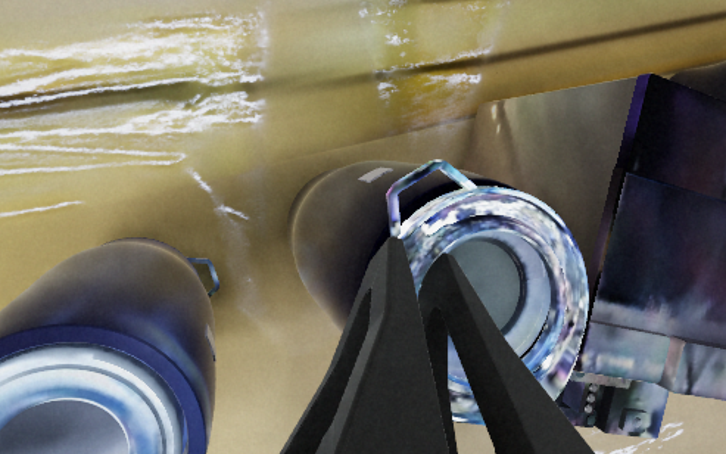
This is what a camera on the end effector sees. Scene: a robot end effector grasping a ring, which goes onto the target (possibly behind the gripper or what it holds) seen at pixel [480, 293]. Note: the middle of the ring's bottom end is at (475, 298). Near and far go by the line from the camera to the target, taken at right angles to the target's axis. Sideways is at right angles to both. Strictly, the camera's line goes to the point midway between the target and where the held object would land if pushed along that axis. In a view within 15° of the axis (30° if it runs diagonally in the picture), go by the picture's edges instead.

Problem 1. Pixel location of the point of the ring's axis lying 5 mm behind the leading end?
(483, 302)
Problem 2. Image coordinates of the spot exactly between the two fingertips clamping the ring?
(411, 256)
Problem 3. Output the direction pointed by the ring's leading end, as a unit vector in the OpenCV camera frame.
[-0.30, -0.10, 0.95]
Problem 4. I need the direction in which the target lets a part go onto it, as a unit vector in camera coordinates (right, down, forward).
[-0.32, -0.08, 0.95]
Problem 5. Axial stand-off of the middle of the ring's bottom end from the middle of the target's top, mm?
8.1 mm
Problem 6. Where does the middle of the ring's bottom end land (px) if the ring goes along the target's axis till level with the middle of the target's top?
(463, 292)
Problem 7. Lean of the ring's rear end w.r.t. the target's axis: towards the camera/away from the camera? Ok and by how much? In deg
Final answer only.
0°
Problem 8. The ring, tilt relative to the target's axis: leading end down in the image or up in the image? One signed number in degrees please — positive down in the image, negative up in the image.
-1
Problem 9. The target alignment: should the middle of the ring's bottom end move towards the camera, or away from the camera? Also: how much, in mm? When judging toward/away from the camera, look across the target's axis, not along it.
away, 5.5 mm
